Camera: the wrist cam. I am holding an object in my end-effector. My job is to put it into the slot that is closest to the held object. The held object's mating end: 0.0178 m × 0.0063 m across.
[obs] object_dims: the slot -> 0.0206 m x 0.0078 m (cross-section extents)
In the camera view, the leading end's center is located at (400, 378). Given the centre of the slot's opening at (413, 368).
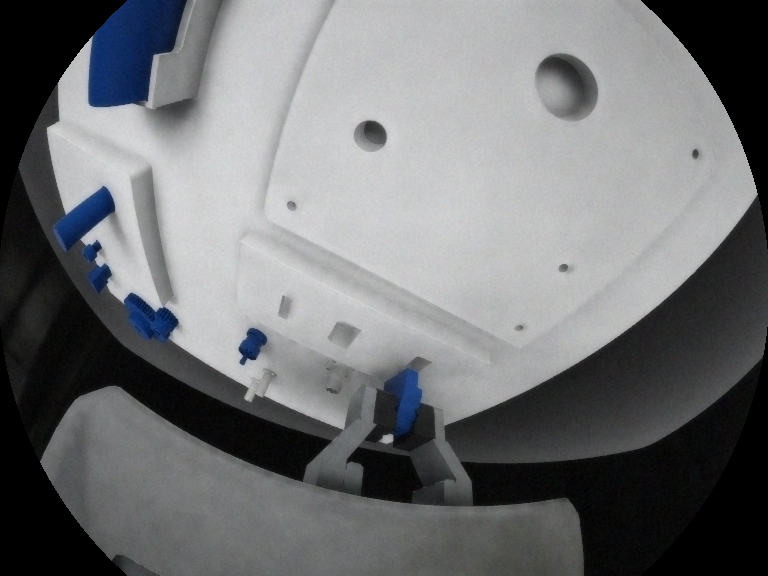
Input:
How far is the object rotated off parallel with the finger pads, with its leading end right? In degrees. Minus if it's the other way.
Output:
0
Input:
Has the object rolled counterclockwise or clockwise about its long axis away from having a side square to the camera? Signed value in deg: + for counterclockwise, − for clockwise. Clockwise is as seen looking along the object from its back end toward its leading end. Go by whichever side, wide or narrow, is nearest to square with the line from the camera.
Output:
-34
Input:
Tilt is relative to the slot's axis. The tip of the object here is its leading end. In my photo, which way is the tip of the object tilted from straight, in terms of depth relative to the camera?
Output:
Away from the camera
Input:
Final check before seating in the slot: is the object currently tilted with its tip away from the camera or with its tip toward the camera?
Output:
It is tilted with its tip 4° away from the camera.
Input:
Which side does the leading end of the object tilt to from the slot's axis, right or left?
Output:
Left
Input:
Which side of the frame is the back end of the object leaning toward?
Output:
Right
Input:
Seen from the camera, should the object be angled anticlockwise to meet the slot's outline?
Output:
Yes
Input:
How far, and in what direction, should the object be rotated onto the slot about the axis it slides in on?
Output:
7 degrees counterclockwise
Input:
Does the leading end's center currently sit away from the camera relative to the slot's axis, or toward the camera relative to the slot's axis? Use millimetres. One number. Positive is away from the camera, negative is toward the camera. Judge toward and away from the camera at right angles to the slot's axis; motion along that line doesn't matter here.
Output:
-1.9
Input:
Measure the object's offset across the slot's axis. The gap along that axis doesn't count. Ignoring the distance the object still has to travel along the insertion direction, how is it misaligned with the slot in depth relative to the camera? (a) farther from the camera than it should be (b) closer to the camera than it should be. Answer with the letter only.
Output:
b
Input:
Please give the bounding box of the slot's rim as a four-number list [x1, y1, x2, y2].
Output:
[396, 356, 432, 378]
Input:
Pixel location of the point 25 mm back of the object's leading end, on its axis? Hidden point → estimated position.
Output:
(395, 428)
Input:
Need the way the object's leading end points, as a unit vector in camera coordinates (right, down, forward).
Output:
[0.12, -0.63, 0.77]
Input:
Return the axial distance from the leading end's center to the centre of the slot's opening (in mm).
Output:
7.5 mm
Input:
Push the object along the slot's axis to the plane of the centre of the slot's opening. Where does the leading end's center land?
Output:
(403, 364)
